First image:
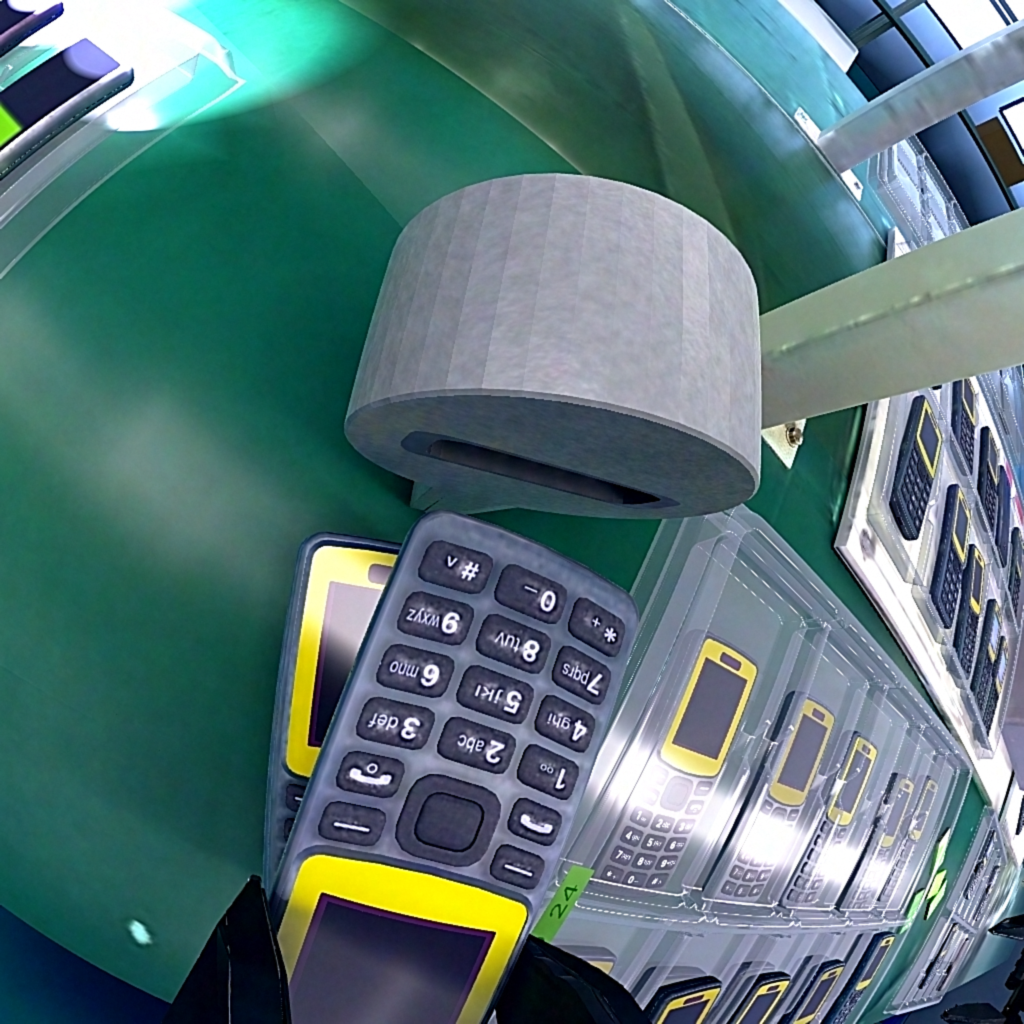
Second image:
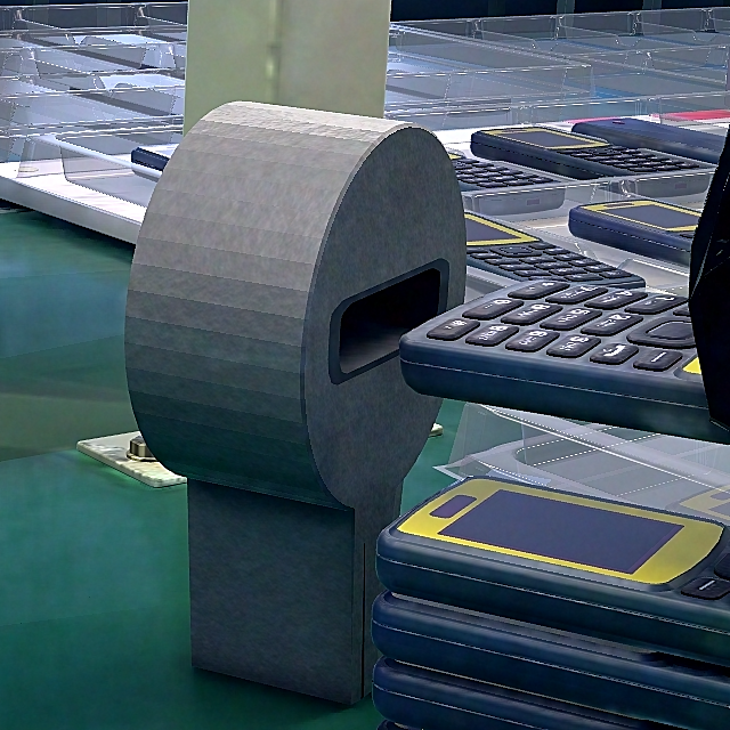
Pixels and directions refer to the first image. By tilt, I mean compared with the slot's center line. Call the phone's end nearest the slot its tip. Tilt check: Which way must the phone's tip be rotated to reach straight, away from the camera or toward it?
The tip must be rotated 11° toward the camera.

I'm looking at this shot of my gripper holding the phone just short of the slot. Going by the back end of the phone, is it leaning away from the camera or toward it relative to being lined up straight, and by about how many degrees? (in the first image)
Toward the camera, 11°

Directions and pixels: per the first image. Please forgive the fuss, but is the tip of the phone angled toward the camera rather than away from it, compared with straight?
No

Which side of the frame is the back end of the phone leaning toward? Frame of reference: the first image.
Left

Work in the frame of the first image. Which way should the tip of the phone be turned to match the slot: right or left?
Left
